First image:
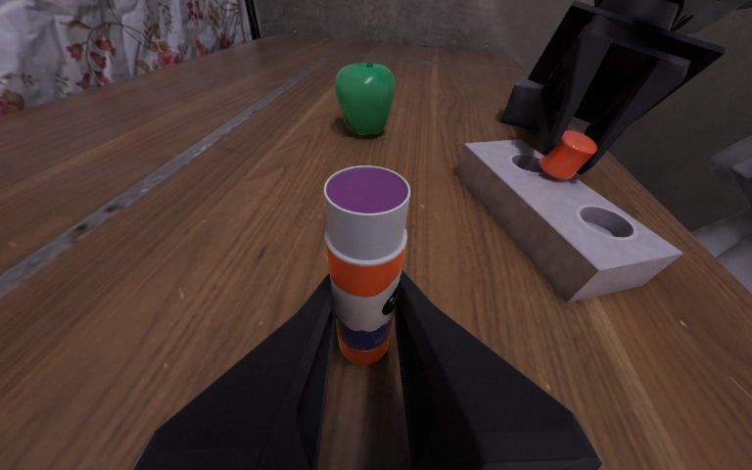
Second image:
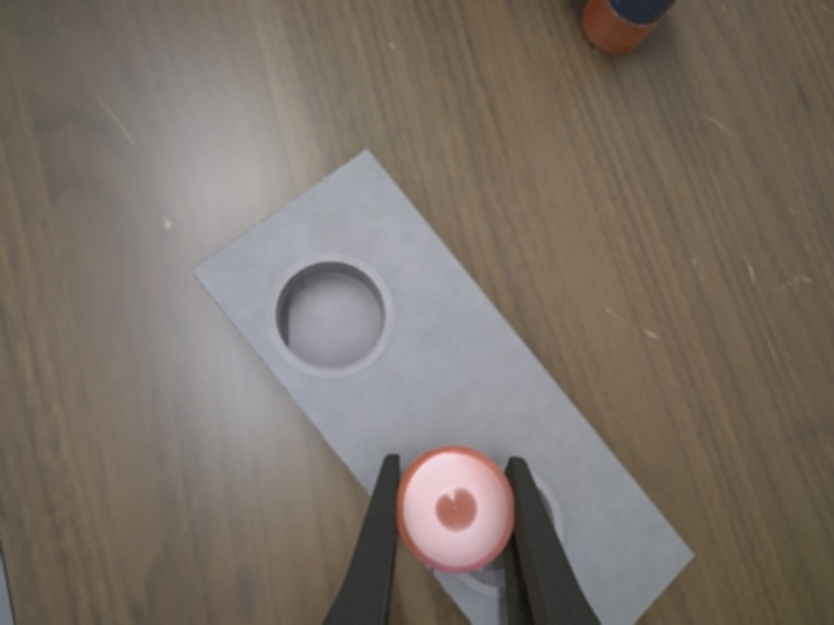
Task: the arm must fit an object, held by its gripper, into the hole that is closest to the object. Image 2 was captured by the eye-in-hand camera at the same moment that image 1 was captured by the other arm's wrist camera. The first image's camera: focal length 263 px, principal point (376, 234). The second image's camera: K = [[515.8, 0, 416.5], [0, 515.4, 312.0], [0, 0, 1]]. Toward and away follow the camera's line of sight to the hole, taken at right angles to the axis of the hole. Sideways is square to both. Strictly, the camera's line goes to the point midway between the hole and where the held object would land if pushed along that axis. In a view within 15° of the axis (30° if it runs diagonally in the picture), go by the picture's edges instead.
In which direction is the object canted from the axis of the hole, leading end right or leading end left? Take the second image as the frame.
Right
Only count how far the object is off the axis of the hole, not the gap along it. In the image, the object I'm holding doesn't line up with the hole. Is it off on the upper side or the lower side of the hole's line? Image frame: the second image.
upper
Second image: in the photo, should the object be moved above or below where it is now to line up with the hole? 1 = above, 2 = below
2
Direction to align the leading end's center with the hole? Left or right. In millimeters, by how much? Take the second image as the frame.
Right, 17.0 mm
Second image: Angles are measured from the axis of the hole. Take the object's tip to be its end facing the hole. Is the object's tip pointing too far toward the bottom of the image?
Yes
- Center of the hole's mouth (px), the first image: (530, 163)
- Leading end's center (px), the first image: (555, 167)
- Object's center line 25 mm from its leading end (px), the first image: (579, 140)
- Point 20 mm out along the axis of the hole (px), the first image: (541, 140)
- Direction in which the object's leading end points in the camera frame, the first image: [-0.15, 0.57, 0.81]
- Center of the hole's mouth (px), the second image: (503, 529)
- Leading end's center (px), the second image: (448, 499)
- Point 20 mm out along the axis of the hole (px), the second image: (531, 551)
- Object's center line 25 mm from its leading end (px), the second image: (455, 508)
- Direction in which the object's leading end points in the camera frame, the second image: [0.00, 0.27, 0.96]
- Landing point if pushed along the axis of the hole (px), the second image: (444, 495)
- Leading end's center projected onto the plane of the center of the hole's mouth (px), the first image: (551, 173)
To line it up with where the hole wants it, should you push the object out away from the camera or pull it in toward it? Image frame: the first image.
Push out
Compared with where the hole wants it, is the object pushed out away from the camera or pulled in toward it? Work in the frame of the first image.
Pulled in
